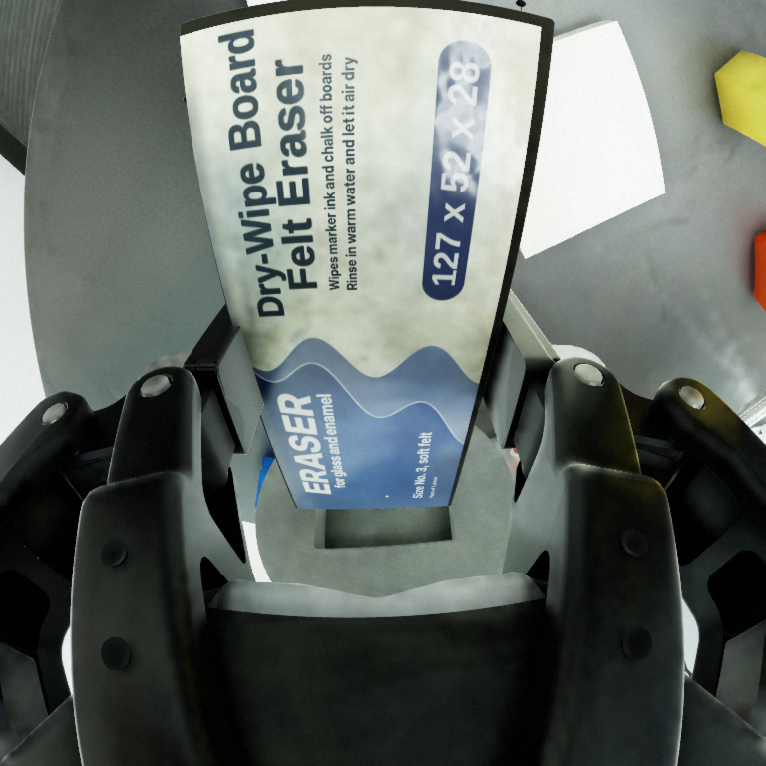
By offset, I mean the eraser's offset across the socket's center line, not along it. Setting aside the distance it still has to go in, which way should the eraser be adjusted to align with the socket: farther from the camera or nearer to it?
Nearer

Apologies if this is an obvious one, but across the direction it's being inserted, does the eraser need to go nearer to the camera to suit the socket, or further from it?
nearer

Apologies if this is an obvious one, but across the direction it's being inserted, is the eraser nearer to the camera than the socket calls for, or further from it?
further

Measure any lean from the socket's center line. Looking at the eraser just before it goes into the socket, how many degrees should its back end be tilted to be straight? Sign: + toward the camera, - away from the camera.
+4°

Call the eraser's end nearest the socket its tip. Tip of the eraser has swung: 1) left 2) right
1

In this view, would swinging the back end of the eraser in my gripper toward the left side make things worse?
No
